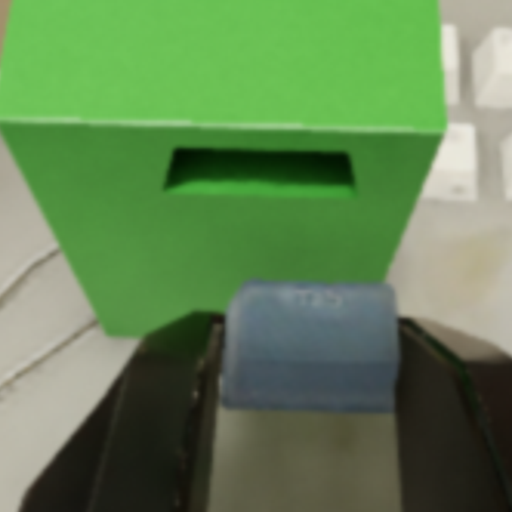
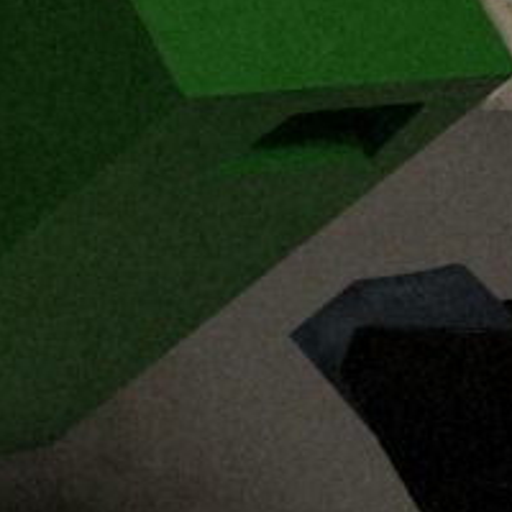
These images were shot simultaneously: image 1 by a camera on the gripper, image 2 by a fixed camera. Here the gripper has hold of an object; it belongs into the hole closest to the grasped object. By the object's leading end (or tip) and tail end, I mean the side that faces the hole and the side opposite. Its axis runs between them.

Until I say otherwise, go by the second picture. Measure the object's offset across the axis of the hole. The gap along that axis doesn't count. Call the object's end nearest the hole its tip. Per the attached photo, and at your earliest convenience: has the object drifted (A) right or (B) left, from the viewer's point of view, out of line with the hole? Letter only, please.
B
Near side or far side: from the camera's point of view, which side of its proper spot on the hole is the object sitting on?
Far side
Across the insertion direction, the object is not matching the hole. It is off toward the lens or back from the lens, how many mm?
Back from the lens, 12.4 mm.
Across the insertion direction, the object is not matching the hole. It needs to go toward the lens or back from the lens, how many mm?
Toward the lens, 12.4 mm.
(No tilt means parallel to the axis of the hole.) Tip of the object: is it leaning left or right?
Left.
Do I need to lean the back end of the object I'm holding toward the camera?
No.
